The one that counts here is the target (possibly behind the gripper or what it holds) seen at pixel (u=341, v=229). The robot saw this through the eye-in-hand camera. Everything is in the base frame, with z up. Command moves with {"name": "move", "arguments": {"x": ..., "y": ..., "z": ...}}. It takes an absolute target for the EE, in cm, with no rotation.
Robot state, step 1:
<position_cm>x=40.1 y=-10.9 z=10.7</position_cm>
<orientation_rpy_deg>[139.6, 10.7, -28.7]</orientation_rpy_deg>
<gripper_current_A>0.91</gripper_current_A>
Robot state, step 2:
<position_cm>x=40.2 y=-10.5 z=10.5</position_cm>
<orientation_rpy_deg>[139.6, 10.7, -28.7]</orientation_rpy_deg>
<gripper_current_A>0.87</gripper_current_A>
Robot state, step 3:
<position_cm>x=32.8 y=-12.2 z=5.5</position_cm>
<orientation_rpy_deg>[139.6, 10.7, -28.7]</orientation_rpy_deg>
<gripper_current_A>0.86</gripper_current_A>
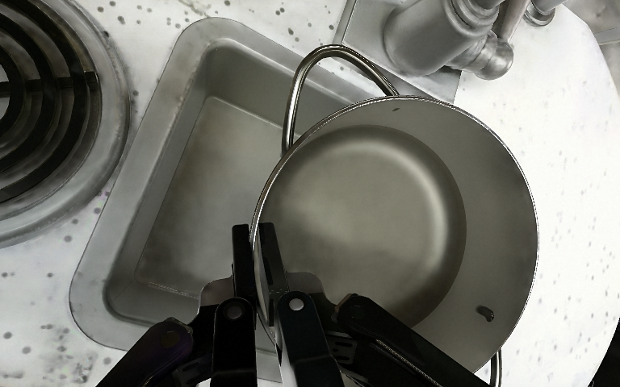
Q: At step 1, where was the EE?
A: x=40.1 y=-10.9 z=10.7
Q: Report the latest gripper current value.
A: 0.86 A
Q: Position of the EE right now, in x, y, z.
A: x=32.8 y=-12.2 z=5.5
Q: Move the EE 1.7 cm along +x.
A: {"name": "move", "arguments": {"x": 34.5, "y": -12.2, "z": 5.5}}
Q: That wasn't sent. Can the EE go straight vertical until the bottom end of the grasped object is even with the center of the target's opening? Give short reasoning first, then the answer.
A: Now at x=32.8 y=-12.2 z=5.5
Move by x=0.0 y=0.0 z=-1.9
x: 32.8 + 0.0 = 32.8
y: -12.2 + 0.0 = -12.2
z: 5.5 - 1.9 = 3.6
So: {"name": "move", "arguments": {"x": 32.8, "y": -12.2, "z": 3.6}}
